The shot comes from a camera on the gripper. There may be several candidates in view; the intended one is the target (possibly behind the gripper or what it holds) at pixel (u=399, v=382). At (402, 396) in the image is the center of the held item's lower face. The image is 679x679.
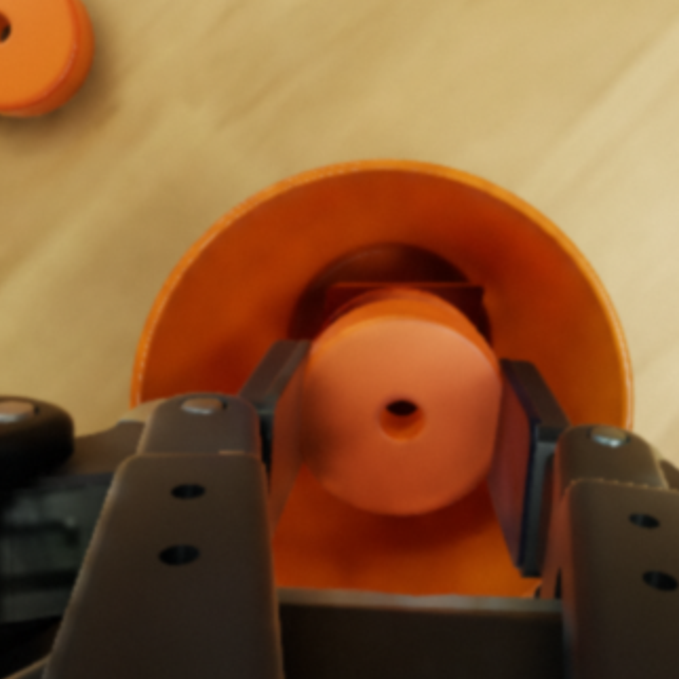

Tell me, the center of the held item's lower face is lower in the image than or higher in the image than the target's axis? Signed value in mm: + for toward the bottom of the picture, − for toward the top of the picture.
0

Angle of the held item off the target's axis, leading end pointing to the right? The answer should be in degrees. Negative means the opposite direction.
1

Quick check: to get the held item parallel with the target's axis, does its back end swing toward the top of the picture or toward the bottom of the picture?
Up

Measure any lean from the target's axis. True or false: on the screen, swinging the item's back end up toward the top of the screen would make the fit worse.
False
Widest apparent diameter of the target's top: 189 px
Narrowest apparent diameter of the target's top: 182 px
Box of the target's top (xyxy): [304, 290, 492, 473]
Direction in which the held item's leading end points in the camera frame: [-0.09, -0.30, 0.95]
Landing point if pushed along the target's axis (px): (400, 383)
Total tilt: 11°
